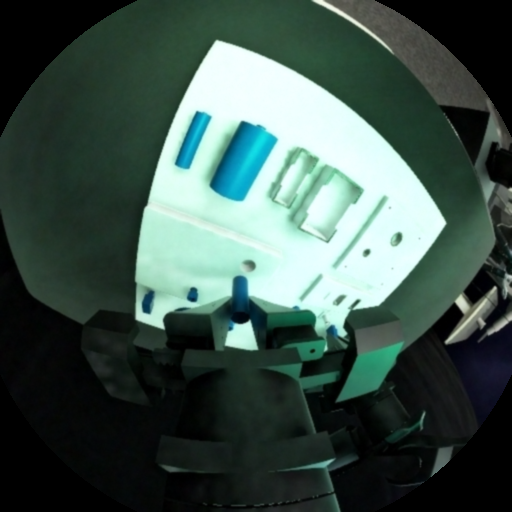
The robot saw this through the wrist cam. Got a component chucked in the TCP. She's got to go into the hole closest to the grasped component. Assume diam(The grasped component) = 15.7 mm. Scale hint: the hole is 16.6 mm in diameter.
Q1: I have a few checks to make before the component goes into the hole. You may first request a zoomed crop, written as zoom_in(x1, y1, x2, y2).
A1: zoom_in(190, 250, 300, 360)
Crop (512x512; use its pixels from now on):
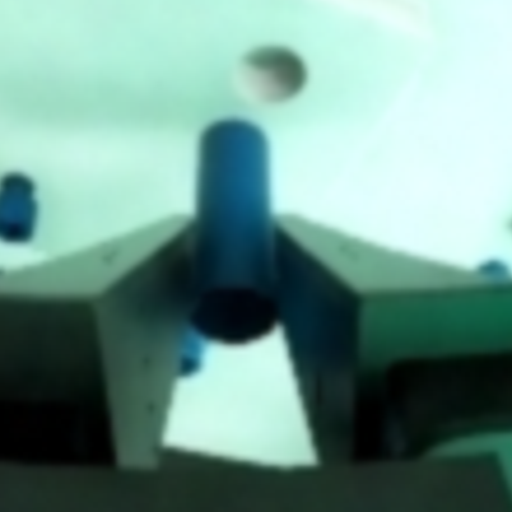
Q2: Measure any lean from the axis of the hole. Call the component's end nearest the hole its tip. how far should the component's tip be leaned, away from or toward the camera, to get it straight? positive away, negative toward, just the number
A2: -4.0°
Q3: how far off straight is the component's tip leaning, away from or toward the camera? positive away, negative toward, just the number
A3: +4.0°
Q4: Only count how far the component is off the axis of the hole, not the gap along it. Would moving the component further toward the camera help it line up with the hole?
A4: Yes
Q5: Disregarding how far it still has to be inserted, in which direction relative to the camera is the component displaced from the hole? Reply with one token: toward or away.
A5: away
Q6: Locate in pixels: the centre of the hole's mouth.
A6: x=269, y=76
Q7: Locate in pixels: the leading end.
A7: x=233, y=146
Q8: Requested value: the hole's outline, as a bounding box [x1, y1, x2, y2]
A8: [232, 46, 306, 104]
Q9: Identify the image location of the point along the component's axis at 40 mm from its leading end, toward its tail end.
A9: x=233, y=281
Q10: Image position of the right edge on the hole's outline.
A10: x=306, y=74
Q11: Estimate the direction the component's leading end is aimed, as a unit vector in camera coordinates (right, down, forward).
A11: [-0.06, -0.51, 0.85]
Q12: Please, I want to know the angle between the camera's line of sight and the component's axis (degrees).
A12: 38.5°
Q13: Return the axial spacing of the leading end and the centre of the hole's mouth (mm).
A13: 17 mm
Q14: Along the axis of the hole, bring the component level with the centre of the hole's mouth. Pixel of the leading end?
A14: x=233, y=96
